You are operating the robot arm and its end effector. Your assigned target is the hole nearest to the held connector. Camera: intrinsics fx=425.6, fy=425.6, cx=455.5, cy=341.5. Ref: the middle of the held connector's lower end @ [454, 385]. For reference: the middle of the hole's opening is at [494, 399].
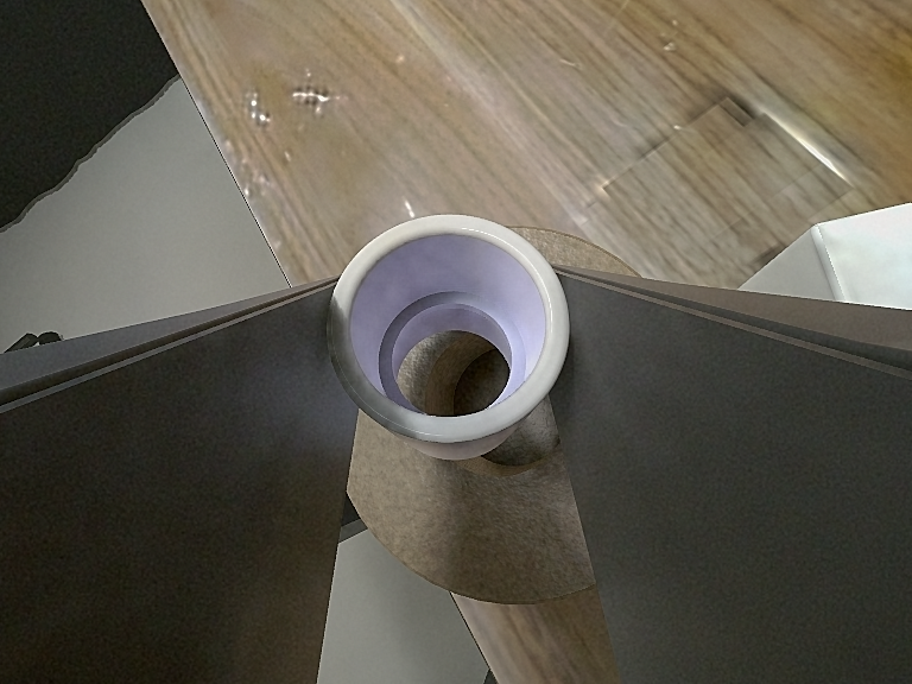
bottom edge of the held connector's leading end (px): [454, 460]
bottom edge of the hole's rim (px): [495, 476]
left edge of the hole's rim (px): [424, 400]
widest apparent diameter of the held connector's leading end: 144 px
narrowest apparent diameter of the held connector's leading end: 140 px
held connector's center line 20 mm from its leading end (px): [452, 363]
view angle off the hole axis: 11°
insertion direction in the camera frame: [0.27, 0.18, 0.95]
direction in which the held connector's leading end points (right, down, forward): [0.02, 0.31, 0.95]
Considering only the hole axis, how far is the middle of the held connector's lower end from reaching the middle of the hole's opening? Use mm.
Unclear when looking along the axis: about 1 to 12 mm. A look from the side would settle it.
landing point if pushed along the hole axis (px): [459, 387]
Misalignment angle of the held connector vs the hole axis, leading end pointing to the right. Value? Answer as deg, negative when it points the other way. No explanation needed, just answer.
-14
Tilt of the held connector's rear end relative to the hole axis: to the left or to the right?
right
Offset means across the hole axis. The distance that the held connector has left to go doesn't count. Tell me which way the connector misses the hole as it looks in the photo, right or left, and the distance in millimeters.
Left, 9 millimeters
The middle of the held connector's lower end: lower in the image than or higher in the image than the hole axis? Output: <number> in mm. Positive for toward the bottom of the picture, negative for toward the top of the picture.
-3
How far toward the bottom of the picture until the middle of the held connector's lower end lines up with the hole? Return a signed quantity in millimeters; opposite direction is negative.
3
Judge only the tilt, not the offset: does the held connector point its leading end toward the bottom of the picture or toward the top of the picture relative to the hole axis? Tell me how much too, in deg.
down, 7°
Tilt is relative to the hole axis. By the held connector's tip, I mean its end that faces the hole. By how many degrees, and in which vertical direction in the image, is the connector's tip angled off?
7° down
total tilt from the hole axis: 16°
